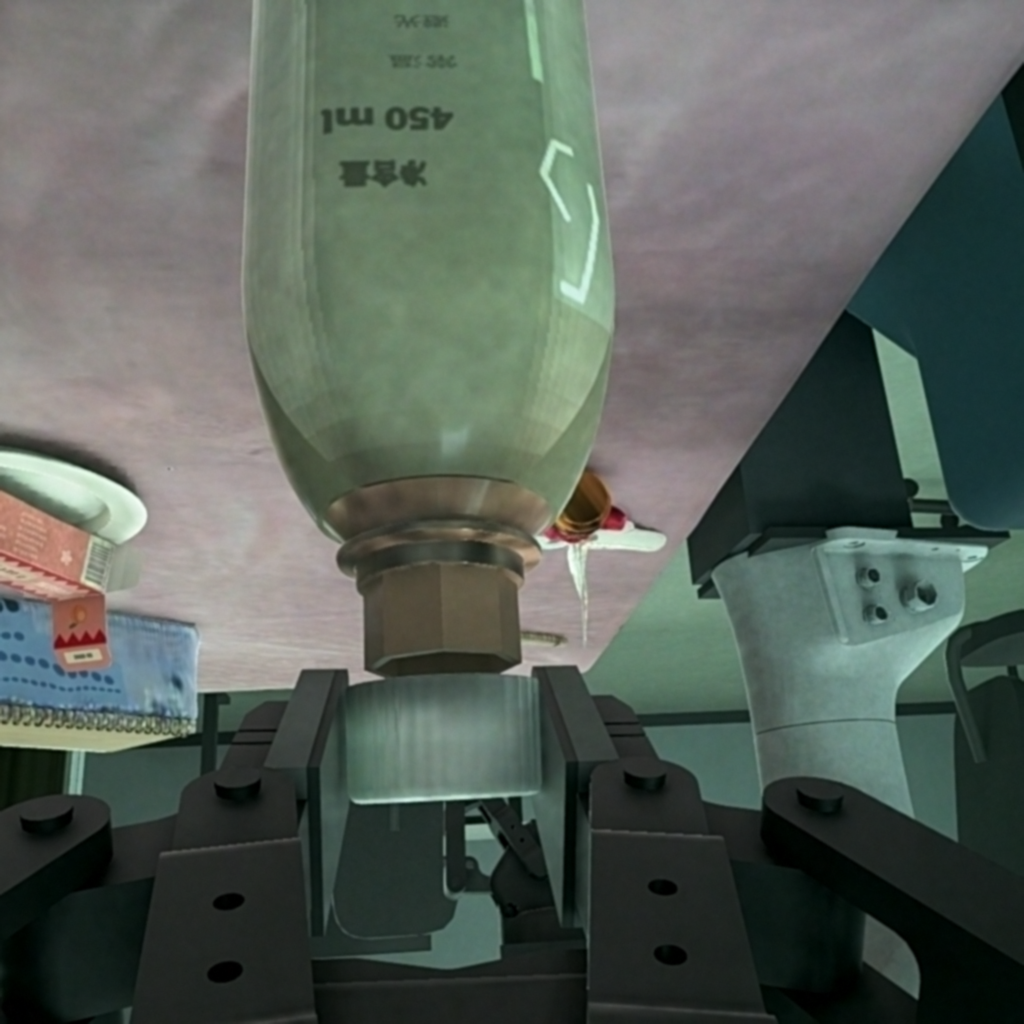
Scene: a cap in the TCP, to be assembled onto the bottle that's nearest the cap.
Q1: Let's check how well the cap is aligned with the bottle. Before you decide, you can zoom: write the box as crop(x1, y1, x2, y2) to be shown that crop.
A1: crop(280, 530, 570, 820)
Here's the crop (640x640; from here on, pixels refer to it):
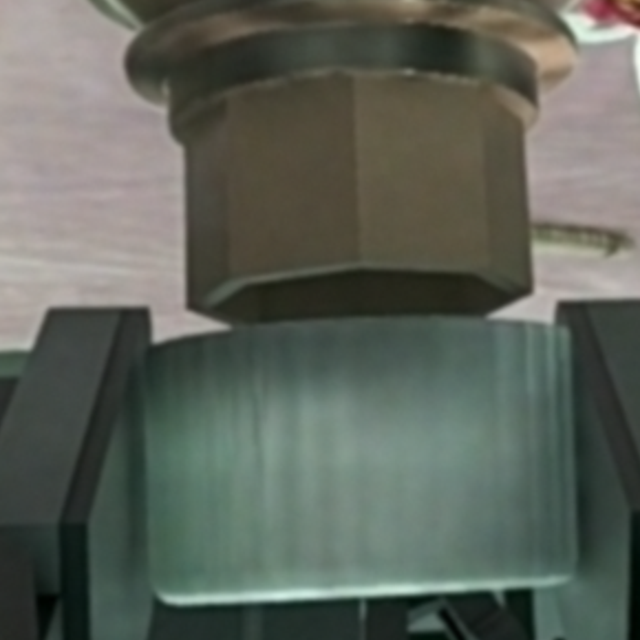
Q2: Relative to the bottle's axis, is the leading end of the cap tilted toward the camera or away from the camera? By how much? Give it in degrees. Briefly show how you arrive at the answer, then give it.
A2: If it were straight, the cap would be seen about 79° from end-on
It's seen about 84° from end-on
Its back end leans 84 - 79 = 5° away from the camera, so its leading end points toward the camera
Final answer: toward, 5°
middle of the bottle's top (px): (361, 302)
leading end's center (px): (360, 341)
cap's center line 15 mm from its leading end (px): (366, 571)
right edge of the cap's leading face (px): (572, 332)
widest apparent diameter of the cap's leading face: 427 px
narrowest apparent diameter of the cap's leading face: 44 px
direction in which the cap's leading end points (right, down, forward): [-0.05, -0.96, 0.26]
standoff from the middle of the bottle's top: 2.7 mm
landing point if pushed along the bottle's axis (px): (358, 302)
